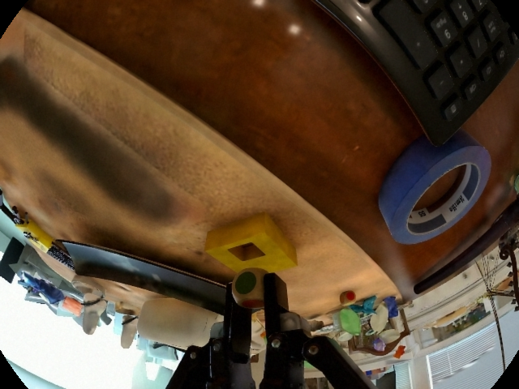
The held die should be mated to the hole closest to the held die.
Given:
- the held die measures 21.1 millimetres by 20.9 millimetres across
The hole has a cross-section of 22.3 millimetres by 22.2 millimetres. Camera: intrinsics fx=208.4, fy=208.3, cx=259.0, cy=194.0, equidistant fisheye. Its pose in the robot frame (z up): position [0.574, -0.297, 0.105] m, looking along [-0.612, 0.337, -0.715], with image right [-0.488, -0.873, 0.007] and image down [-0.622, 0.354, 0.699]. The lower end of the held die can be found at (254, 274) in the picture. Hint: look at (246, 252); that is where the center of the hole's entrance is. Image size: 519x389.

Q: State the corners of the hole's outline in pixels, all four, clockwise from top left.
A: (226, 249), (251, 241), (266, 255), (242, 261)
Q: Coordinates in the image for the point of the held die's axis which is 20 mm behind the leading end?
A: (253, 302)
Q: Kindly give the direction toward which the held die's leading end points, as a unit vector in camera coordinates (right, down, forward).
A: [-0.01, -0.64, 0.76]
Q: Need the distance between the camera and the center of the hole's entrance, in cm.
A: 16.1 cm
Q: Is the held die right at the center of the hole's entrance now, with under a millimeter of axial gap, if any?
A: no
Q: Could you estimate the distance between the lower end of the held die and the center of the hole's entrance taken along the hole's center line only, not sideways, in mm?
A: 22.9 mm
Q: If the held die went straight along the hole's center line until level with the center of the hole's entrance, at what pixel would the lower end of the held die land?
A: (254, 245)
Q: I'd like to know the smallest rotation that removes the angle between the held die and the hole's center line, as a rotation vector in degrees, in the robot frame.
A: [-2, -4, 0]
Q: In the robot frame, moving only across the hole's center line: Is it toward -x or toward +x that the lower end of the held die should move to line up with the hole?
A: -x
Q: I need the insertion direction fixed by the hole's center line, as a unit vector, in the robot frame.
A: [0.00, 0.00, -1.00]
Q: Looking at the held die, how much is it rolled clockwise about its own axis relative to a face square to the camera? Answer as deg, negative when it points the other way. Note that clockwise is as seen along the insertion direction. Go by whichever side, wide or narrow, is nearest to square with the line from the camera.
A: -29
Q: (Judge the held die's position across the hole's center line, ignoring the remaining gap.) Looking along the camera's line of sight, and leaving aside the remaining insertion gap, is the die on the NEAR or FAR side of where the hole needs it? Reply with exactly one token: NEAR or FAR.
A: NEAR
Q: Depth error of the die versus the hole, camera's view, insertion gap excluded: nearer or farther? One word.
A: nearer
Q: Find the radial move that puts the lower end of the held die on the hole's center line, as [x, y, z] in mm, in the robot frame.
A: [-6.1, 10.2, 0.0]
